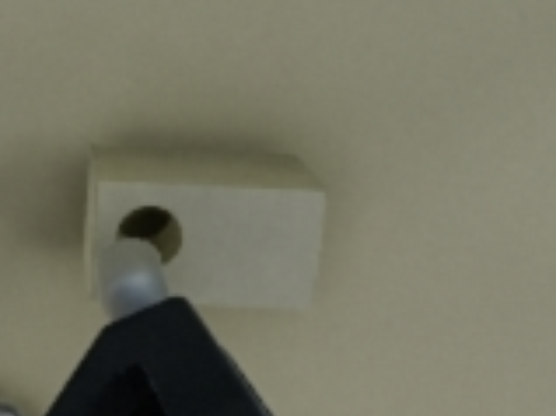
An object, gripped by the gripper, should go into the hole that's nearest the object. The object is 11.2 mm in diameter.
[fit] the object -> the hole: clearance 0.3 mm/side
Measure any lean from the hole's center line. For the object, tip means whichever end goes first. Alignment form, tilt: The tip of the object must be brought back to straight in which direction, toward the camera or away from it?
The tip must be brought back 20° away from the camera.
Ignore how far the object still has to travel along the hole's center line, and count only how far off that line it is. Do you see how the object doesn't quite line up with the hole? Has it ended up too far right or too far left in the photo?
It's ended up too far left.
